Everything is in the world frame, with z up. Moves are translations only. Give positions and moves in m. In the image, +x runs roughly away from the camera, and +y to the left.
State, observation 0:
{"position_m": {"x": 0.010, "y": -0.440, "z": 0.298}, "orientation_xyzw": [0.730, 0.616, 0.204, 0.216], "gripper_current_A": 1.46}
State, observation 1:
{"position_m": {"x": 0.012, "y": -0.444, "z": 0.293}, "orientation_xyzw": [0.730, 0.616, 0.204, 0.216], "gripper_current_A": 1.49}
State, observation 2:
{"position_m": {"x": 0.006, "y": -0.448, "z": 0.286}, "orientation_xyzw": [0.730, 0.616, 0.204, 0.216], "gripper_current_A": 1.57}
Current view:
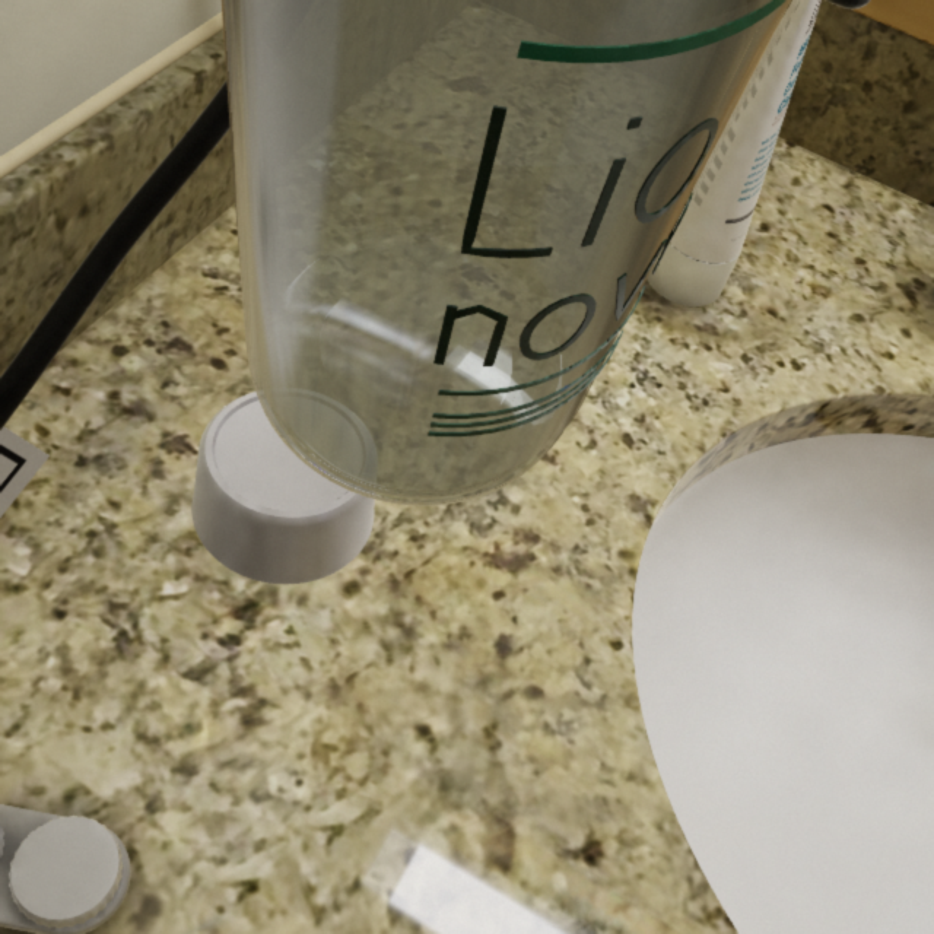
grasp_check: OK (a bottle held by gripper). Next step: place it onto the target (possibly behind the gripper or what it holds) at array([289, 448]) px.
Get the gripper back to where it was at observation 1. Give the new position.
{"x": 0.012, "y": -0.444, "z": 0.293}
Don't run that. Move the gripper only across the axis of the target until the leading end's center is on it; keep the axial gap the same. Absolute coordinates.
{"x": 0.006, "y": -0.428, "z": 0.286}
